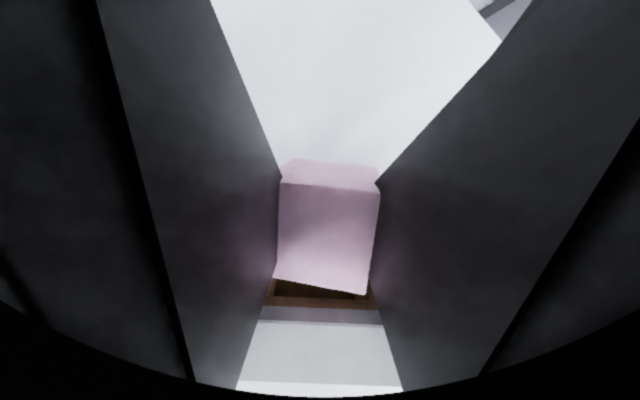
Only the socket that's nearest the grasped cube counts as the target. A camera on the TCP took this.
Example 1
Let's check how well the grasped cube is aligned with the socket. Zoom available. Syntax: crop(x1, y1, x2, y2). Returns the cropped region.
crop(210, 100, 440, 330)
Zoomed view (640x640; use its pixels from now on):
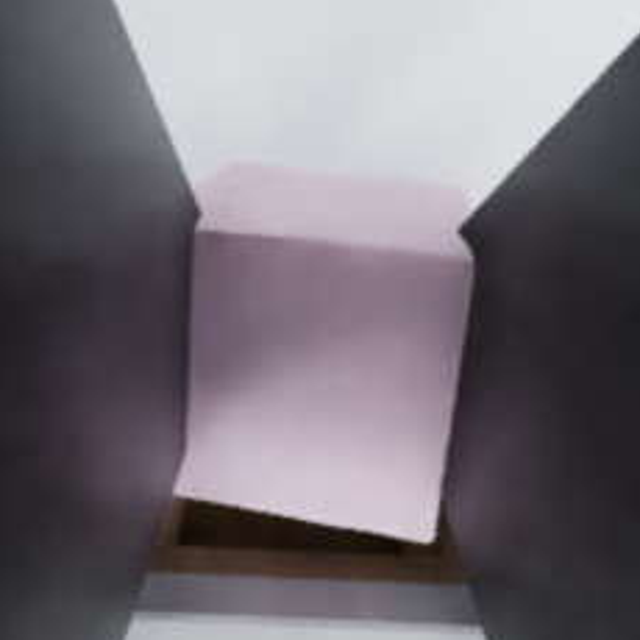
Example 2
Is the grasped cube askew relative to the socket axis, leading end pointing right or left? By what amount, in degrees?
left, 1 deg
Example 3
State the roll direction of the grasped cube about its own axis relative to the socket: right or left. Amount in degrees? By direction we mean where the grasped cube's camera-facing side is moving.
left, 11 deg
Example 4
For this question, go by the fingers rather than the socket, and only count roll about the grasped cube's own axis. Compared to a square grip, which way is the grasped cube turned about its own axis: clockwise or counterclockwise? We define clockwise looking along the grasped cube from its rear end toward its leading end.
clockwise
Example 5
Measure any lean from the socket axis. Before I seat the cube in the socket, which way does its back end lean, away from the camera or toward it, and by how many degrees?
Away from the camera, by 2 degrees.
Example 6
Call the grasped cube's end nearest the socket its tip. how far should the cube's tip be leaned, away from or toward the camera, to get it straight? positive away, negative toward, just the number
+2°
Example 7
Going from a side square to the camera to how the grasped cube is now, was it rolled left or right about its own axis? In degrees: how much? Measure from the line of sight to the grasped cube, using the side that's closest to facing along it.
left, 8 deg
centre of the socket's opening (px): (297, 457)
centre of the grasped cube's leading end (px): (309, 439)
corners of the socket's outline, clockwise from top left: (188, 384), (408, 395), (447, 557), (142, 544)
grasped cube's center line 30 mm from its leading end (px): (328, 232)
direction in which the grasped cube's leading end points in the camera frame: [-0.07, 0.93, 0.36]
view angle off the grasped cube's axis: 56 deg
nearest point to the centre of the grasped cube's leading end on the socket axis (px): (299, 436)
